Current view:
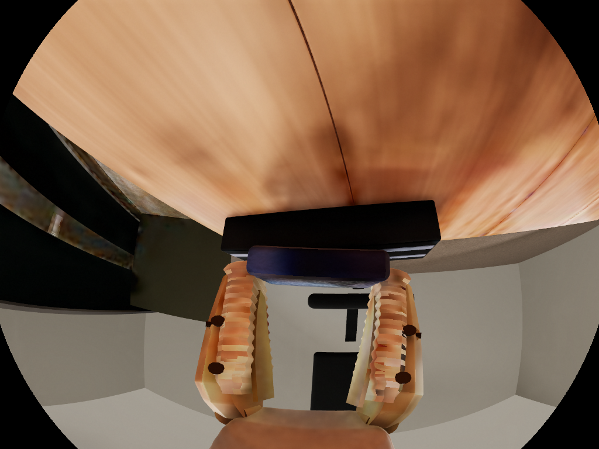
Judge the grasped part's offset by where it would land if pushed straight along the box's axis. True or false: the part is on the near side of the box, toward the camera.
True
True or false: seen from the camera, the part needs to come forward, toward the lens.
False
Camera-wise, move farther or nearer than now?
Farther
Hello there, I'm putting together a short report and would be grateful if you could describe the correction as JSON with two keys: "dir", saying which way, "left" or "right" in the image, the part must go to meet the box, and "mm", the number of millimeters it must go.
{"dir": "right", "mm": 5.6}
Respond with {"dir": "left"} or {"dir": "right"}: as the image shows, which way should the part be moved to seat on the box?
{"dir": "right"}
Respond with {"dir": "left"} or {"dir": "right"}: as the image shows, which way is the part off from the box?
{"dir": "left"}
